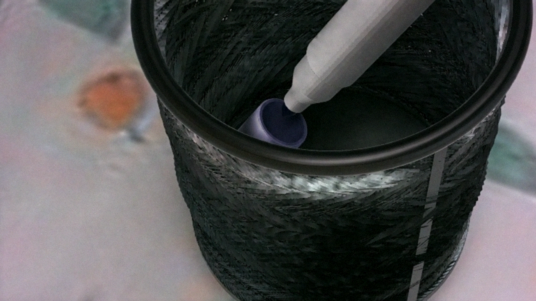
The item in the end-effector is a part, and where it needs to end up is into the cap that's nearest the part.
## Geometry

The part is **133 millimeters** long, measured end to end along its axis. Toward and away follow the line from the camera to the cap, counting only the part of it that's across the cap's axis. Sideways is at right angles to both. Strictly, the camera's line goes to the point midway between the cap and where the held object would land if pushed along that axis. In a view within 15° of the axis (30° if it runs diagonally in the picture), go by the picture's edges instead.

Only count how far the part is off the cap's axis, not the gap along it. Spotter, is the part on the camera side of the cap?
Yes

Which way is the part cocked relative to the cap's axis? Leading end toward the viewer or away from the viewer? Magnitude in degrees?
Away, 1 deg

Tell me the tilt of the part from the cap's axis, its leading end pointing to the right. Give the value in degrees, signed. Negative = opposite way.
0

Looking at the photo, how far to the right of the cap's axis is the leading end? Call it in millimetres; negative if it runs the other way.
-1

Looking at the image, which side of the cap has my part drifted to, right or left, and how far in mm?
Left, 1 mm
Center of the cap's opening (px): (283, 122)
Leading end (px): (283, 114)
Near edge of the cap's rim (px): (271, 134)
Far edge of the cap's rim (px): (295, 109)
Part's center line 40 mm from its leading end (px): (360, 32)
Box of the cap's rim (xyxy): [262, 101, 304, 142]
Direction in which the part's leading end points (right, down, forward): [-0.47, 0.49, 0.74]
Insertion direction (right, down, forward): [-0.49, 0.50, 0.72]
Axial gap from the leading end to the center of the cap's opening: 3 mm
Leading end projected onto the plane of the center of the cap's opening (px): (277, 120)
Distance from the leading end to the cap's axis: 2 mm
